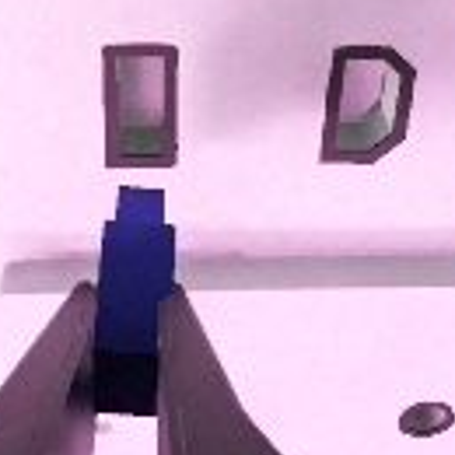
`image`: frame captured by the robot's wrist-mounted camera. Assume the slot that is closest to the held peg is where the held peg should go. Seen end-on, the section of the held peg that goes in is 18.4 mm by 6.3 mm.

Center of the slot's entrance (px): (140, 108)
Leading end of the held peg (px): (134, 241)
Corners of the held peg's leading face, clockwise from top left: (118, 184), (164, 189), (150, 294), (106, 291)
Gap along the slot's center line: 2.48 cm
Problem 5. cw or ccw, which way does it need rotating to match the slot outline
ccw
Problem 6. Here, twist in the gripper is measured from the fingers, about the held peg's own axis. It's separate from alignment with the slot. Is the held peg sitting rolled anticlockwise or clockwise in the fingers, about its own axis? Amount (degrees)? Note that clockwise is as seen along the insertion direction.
5° clockwise
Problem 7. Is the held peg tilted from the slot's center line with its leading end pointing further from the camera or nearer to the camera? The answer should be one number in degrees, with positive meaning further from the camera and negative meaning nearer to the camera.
5
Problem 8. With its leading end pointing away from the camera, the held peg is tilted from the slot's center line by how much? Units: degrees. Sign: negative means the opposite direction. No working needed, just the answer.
5
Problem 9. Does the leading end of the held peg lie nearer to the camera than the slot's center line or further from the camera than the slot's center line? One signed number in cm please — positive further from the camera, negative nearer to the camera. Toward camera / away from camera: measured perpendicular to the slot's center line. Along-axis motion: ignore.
0.59
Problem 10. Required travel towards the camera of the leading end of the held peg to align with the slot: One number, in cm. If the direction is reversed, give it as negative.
0.59
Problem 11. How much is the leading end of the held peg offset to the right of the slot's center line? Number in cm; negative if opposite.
-0.03
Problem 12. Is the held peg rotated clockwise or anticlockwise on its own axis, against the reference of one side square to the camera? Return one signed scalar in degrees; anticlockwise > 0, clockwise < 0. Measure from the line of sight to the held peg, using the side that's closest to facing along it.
-3
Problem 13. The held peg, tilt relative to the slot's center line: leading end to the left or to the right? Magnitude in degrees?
1° right
